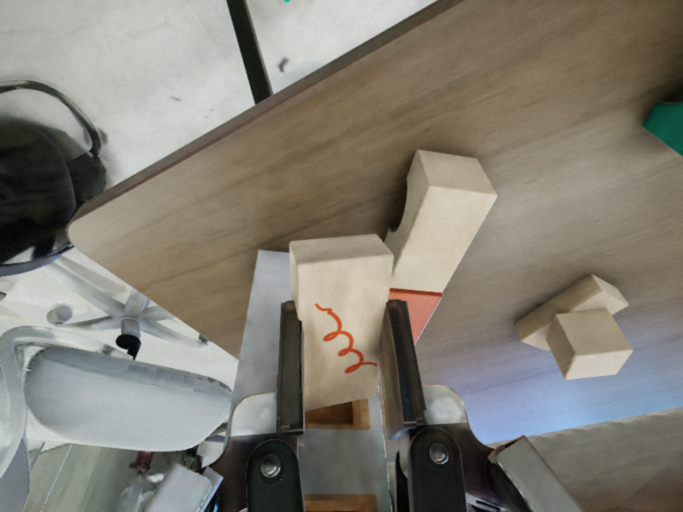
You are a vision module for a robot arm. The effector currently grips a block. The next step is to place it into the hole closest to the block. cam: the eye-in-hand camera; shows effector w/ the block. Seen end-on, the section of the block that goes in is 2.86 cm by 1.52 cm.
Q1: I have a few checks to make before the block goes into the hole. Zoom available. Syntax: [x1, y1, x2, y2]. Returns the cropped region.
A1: [200, 150, 530, 480]
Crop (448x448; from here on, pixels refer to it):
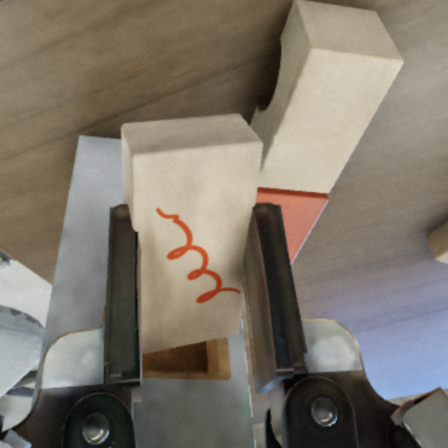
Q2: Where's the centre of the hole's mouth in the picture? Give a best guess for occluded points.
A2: (165, 340)
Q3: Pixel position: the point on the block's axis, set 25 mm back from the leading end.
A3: (185, 254)
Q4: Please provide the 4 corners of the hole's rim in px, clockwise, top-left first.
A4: (115, 310), (215, 314), (219, 373), (110, 369)
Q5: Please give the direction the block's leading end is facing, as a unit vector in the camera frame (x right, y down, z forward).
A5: [-0.04, 0.87, 0.49]
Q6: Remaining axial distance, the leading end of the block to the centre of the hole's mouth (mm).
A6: 12.9 mm
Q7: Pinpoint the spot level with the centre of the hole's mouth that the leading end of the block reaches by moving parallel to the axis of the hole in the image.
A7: (175, 343)
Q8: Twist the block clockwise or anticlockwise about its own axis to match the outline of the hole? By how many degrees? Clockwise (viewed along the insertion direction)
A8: 12° clockwise
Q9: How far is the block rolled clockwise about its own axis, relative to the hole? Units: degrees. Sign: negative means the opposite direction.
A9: -12
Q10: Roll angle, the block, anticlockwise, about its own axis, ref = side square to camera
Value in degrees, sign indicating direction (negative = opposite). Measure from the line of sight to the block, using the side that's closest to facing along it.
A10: 17
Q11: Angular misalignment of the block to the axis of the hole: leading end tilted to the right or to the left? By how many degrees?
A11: 11° right
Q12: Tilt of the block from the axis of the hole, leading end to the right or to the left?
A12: right
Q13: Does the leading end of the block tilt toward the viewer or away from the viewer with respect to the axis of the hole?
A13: toward
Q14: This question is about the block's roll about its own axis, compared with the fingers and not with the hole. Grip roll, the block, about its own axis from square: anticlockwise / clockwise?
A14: anticlockwise
